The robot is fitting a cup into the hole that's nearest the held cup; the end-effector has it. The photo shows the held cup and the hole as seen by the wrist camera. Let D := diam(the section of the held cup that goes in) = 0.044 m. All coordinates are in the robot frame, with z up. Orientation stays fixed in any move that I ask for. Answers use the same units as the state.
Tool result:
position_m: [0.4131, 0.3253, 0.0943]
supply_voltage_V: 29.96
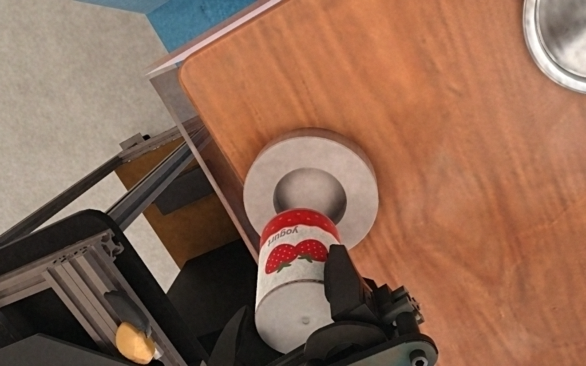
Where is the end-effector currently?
[0.4131, 0.3253, 0.0943]
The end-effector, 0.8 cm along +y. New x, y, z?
[0.4131, 0.3333, 0.0943]
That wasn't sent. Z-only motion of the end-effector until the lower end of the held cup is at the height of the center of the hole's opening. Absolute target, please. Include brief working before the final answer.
Now at [0.4131, 0.3253, 0.0943]
Move by [0.0000, 0.0000, -0.0312]
x: 0.4131 + 0.0000 = 0.4131
y: 0.3253 + 0.0000 = 0.3253
z: 0.0943 - 0.0312 = 0.0631
=> [0.4131, 0.3253, 0.0631]
